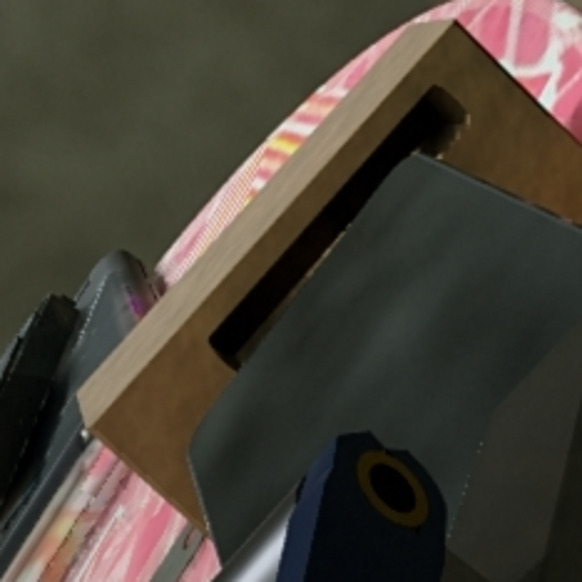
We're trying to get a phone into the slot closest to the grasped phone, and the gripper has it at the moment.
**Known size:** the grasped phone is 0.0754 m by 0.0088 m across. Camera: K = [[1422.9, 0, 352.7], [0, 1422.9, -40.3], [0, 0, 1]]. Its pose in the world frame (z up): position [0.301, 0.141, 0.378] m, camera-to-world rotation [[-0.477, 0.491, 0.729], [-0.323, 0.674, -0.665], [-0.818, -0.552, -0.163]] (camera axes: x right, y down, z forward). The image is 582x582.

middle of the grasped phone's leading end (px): (312, 303)
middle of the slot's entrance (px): (343, 227)
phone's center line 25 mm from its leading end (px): (336, 333)
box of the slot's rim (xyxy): [203, 79, 476, 382]
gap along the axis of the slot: 35 mm
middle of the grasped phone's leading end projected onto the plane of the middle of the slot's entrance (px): (278, 280)
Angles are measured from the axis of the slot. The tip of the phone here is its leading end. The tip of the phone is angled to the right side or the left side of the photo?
It is angled to the right side.
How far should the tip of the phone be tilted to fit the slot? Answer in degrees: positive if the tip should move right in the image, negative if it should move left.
-2°
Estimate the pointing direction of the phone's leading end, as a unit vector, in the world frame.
[0.82, -0.57, 0.00]
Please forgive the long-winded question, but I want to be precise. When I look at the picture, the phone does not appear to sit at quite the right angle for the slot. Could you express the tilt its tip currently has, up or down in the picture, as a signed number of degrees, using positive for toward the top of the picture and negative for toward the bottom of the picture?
+4°
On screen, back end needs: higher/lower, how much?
Higher, 4°
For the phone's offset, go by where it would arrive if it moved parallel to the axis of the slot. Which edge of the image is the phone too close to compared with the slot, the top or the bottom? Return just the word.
bottom
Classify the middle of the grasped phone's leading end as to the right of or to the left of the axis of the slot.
left
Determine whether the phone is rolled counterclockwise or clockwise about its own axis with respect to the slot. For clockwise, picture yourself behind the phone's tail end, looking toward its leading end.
counterclockwise
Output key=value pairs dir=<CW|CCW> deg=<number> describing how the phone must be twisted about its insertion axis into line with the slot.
dir=CW deg=5
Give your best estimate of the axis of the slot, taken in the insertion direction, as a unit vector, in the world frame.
[0.86, -0.51, 0.00]
